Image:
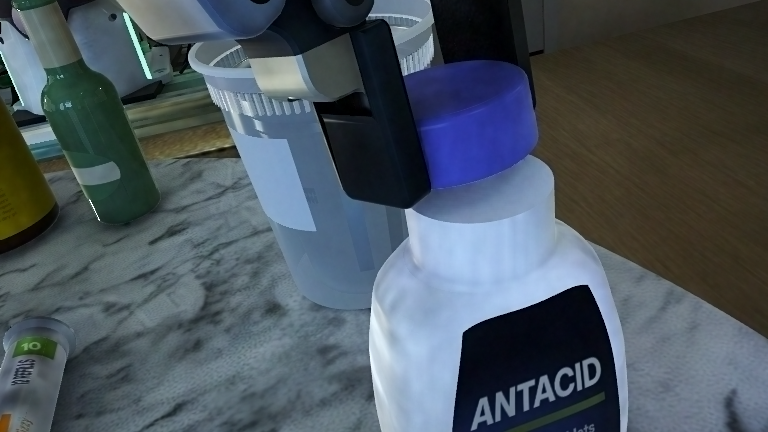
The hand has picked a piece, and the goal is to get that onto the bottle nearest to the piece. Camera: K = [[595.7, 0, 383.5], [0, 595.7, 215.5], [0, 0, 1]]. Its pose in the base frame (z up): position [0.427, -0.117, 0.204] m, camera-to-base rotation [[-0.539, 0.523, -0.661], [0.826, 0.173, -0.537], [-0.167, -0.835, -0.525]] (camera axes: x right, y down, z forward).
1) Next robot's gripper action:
Tilt the piece's rear end 5 degrees right and 3 degrees toward the camera, pivoting on its bottom. Shift the piece 5 mm right and 4 mm toward the camera. Then slide it straight on.
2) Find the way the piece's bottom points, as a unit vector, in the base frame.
[0.00, 0.09, -1.00]
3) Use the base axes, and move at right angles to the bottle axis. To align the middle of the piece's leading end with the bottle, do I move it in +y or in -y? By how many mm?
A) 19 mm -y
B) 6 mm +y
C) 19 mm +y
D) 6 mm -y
B
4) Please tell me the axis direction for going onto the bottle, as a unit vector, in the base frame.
[0.00, 0.00, -1.00]
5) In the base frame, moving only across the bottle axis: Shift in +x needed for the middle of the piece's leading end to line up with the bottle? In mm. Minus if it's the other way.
1
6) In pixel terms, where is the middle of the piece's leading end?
(451, 149)
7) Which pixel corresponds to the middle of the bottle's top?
(475, 181)
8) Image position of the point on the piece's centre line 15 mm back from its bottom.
(438, 89)
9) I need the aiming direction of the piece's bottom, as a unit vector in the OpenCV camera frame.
[0.24, 0.85, 0.47]
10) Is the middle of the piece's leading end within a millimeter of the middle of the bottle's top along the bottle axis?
No
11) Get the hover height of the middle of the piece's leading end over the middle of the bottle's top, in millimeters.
7 mm
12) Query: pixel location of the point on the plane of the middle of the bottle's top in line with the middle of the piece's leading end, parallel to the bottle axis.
(454, 175)
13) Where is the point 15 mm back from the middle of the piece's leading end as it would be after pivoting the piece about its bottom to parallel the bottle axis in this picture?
(444, 89)
